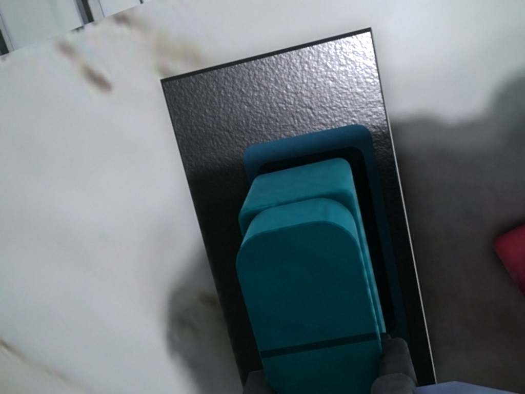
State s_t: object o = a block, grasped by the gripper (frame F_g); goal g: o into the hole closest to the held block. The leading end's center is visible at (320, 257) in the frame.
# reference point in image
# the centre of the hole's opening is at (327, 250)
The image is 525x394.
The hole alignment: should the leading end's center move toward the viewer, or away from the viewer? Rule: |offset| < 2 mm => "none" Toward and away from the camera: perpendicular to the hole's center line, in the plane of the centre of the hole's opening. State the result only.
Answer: none
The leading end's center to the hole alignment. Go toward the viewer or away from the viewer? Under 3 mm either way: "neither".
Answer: neither
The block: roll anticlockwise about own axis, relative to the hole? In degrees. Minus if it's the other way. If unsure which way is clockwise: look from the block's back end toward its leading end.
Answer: 0.8
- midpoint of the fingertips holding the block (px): (336, 390)
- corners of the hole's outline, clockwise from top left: (254, 165), (361, 144), (398, 333), (297, 344)
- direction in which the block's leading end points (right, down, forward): [0.11, -0.27, 0.96]
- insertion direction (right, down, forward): [0.20, -0.26, 0.94]
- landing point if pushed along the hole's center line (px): (321, 252)
